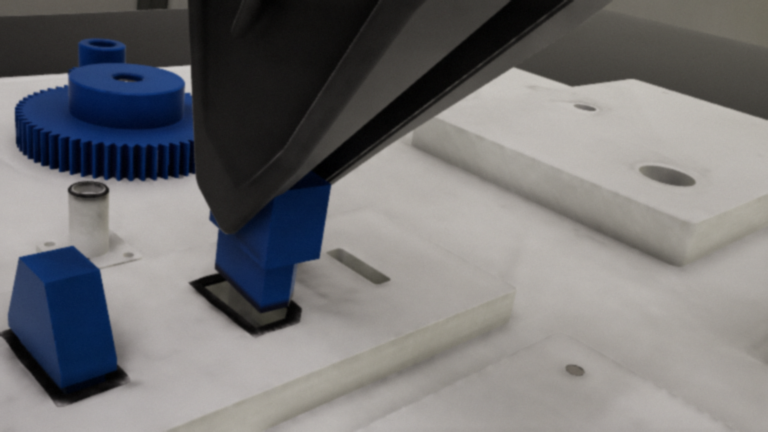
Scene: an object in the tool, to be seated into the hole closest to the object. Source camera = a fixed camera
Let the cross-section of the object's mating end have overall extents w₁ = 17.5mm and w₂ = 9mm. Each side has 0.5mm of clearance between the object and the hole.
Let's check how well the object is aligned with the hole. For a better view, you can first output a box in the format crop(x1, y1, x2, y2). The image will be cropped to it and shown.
crop(120, 200, 340, 420)
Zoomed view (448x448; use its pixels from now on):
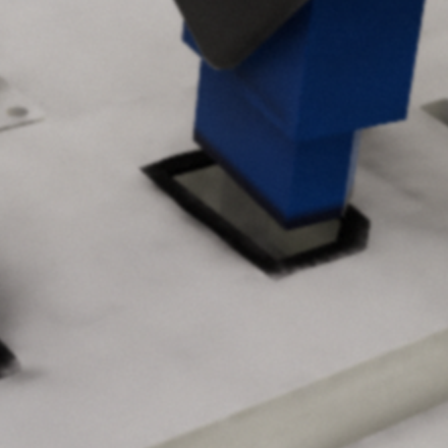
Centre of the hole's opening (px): [263, 201]
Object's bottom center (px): [279, 174]
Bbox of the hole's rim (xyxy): [166, 157, 341, 256]
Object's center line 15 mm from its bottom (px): [297, 30]
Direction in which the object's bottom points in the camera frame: [-0.17, 0.90, 0.40]
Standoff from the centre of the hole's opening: 0.4 cm
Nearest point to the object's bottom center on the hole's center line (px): [266, 164]
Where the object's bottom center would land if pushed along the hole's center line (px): [276, 212]
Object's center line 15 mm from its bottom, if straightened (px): [292, 29]

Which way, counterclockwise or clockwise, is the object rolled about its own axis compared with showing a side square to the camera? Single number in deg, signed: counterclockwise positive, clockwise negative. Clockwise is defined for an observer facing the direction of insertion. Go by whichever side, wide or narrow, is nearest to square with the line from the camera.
+34

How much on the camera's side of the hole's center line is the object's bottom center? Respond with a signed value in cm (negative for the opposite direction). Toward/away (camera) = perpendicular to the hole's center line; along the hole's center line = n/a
+0.2

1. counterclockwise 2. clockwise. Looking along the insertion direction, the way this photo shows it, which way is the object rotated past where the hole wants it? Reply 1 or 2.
2
